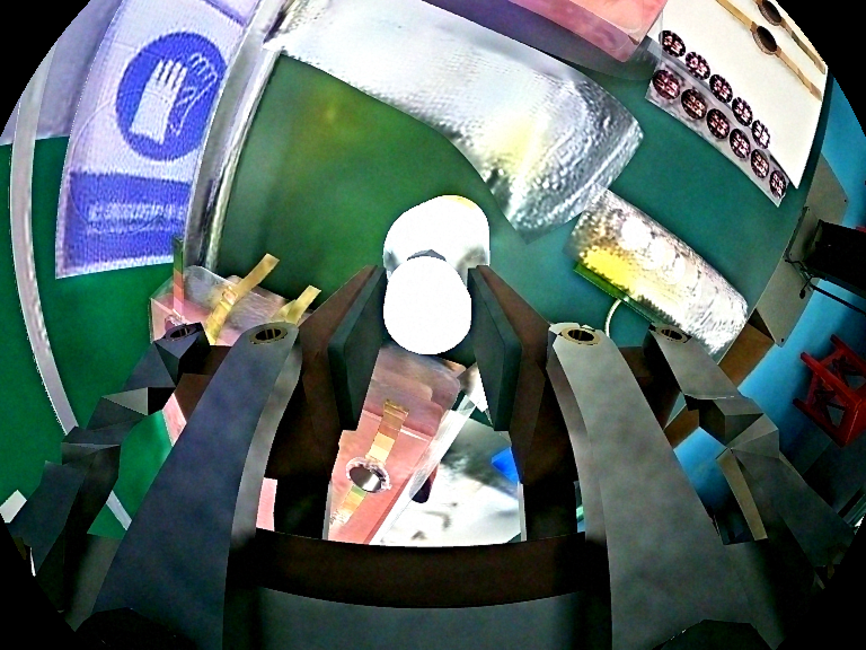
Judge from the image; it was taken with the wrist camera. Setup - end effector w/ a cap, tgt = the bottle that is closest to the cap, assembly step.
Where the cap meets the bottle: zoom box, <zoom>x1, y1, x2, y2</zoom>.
<zoom>370, 200, 540, 370</zoom>
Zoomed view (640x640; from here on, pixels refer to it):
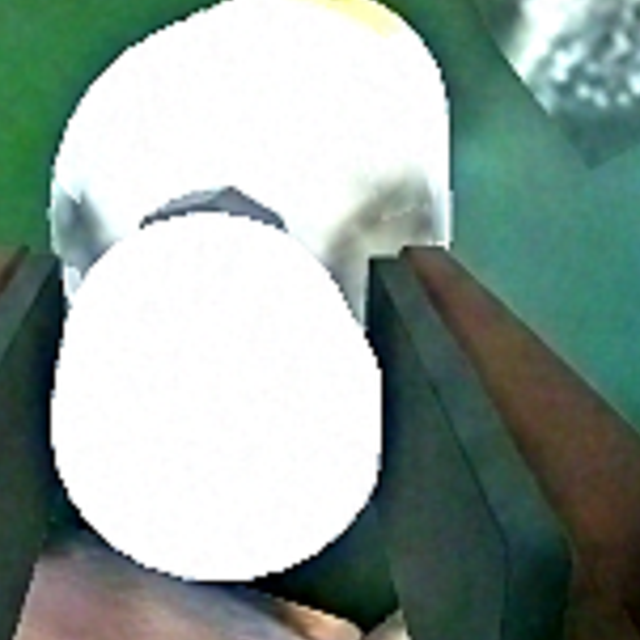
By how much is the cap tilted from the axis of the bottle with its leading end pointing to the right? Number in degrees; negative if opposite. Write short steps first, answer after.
Leading end at (208,358)
10 mm back along its center line: (208,393)
If it were straight, that would be at (181,391)
The difference has a component of 26.3 px to the right
At about 11.11 px/mm, that's 26.3 / 11.11 = 2.4 mm
Its back end leans asin(2.4 / 10) = 14° that way, so its leading end points to the left
Final answer: -14
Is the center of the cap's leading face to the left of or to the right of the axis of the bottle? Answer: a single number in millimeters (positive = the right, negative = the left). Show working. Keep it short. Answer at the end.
Leading end at (208,358), bottle at (195,284)
Gap along the axis ≈ 52.6 mm
Pushed straight on, it lands at (301,248)
Its miss has a component of 106.3 px to the right
Scale that way ≈ 7.15 px/mm
Offset = 106.3 / 7.15 = 14.9 mm
Final answer: 14.9
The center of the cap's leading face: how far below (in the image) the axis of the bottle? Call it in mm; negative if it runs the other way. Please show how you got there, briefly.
Leading end at (208,358), bottle at (195,284)
Gap along the axis ≈ 52.6 mm
Pushed straight on, it lands at (301,248)
Its miss has a component of 41.6 px toward the top of the picture
Scale that way ≈ 7.09 px/mm
Offset = 41.6 / 7.09 = 5.9 mm
Final answer: -5.9
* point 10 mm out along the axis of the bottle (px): (176,301)
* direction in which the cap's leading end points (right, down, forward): [-0.02, -0.39, 0.92]
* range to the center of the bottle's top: 17.1 cm
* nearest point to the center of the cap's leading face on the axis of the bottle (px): (64,406)
